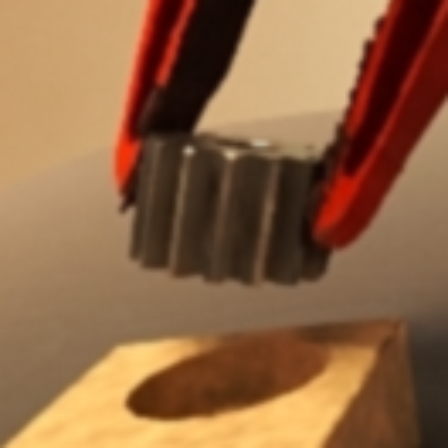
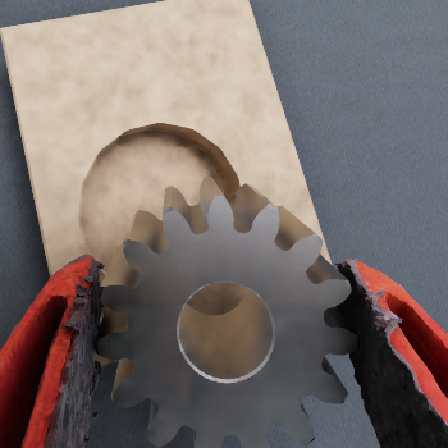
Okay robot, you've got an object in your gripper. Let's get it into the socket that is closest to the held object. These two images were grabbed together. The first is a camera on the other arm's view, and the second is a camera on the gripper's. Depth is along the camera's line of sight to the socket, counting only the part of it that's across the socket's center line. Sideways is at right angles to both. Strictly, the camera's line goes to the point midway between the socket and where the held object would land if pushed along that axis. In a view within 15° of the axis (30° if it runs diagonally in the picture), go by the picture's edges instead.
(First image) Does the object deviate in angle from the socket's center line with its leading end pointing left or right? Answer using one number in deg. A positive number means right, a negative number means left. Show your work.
Leading end at (227, 262)
20 mm back along its center line: (242, 169)
If it were straight, that would be at (213, 171)
The difference has a component of 28.5 px right
At about 4.85 px/mm, that's 28.5 / 4.85 = 5.9 mm
Its back end leans asin(5.9 / 20) = 17° that way, so its leading end points left
Answer: -17
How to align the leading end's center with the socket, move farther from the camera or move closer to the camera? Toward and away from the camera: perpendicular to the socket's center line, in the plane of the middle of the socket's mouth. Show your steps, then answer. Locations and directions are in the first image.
The first image: leading end at (227, 262), socket at (227, 377)
The second image: leading end at (212, 278), socket at (164, 207)
Let g be the gap along the axis, d the offset away from the first image's camera, and s the offset to the right in the first image
s ≈ 4.3 mm
In the first image it looks 23.8 mm out along the axis: 0.95 g + 0.31 d = 23.8
In the second image it looks 14.1 mm across the axis (down is positive): 0.76 d + 0.65 s = 14.1
Solving: g = 20.2 mm, d = 14.9 mm
Answer: Closer
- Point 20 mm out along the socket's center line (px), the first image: (209, 283)
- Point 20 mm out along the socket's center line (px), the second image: (184, 208)
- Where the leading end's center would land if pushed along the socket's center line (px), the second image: (187, 266)
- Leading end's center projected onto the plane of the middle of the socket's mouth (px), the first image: (243, 351)
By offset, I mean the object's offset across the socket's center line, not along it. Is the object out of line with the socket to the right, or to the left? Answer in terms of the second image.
right
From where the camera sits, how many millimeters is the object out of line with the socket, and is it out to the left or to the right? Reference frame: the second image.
5.8 mm, to the right
